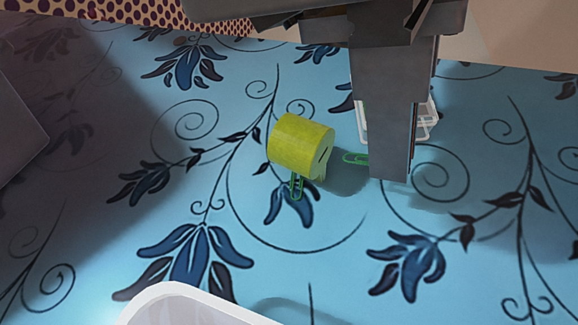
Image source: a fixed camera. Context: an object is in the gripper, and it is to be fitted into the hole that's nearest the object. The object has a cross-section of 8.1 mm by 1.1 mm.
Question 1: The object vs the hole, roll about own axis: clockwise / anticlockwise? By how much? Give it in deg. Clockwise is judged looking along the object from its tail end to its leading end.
Unclear from this view: probably between 39° clockwise and 9° clockwise. A closer look or another angle would help.
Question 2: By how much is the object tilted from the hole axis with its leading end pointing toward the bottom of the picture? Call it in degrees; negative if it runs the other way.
13
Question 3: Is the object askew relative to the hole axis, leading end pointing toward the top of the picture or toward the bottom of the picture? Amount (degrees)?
Down, 13°
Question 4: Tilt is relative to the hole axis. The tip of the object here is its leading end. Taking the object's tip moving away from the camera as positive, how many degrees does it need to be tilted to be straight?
-13°
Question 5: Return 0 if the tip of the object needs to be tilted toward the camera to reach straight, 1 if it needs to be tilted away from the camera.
0
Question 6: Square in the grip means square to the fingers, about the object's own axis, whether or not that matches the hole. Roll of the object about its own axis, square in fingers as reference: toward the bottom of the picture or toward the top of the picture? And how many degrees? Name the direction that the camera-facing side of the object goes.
Unclear from this view: probably between 23° up and 6° down. I'd look again from closer, or from another side.
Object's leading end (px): (342, 156)
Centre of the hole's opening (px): (323, 154)
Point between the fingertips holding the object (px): (392, 165)
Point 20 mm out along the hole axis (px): (359, 169)
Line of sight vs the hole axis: 75°
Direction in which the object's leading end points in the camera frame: [-0.82, -0.14, 0.56]
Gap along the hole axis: 10 mm
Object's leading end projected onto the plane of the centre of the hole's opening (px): (324, 149)
